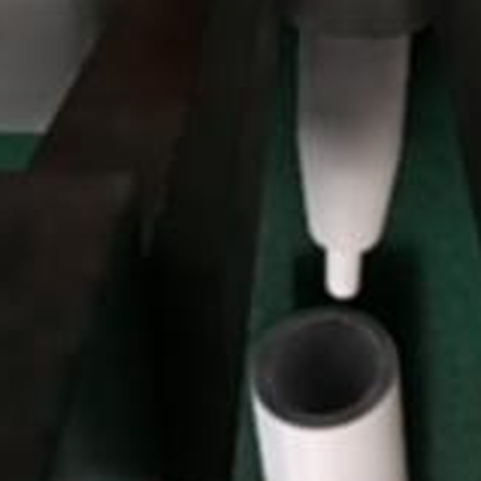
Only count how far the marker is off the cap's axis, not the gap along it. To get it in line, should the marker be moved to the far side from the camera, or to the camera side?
To the camera side, 3 mm.
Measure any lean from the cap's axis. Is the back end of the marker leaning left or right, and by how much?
Right, 7°
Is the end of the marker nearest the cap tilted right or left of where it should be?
left
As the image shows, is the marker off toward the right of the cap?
Yes
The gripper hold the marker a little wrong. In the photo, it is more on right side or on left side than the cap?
Right side
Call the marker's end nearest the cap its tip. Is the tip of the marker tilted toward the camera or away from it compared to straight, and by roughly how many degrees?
Away from the camera, 2°
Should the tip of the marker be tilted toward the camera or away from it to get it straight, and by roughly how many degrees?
Toward the camera, 2°
